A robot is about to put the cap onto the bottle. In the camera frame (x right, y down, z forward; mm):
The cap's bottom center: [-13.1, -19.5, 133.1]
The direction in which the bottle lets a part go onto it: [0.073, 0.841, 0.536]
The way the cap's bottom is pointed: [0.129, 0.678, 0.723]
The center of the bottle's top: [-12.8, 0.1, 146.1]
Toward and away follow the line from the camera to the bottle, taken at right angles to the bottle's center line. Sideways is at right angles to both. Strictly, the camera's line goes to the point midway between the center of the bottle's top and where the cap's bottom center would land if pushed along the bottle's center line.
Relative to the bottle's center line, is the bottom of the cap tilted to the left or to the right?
Right
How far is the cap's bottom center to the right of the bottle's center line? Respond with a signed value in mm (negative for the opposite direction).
1.4
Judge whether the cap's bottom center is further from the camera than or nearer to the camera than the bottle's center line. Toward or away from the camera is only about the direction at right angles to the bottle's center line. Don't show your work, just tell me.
Nearer
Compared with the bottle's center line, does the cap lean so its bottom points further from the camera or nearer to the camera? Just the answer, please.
Further
